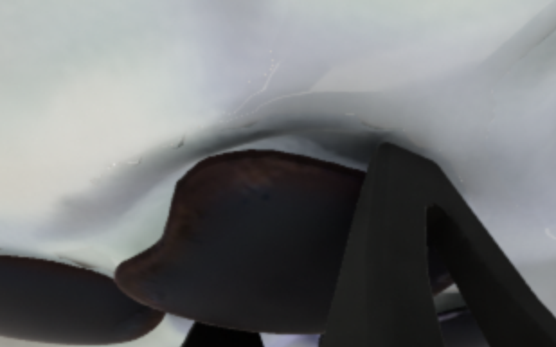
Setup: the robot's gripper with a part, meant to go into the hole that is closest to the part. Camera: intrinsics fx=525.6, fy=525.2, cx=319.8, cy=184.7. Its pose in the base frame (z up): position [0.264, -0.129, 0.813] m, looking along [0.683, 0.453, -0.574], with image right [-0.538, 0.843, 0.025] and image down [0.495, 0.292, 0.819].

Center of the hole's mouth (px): (308, 240)
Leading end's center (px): (294, 262)
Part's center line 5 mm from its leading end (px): (294, 281)
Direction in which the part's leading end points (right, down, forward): [-0.05, -0.82, 0.57]
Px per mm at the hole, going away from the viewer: 1.9
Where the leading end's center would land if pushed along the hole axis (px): (294, 223)
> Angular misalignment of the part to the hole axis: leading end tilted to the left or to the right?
Left
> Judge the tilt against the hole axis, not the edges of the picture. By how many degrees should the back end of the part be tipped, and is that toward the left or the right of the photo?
2°, toward the left.
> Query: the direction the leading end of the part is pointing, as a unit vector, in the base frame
[0.01, -0.02, -1.00]
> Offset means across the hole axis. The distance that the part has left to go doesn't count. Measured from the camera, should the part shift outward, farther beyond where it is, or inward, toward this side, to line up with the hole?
Outward
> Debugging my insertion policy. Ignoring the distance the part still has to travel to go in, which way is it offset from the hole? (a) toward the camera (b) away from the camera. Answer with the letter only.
a
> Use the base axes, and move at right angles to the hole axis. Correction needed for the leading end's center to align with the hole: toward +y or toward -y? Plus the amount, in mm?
7.7 mm +y
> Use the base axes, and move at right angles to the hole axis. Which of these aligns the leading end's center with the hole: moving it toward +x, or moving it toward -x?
+x
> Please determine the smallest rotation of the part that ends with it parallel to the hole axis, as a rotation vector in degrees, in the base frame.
[1, 1, 0]
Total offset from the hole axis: 9.6 mm
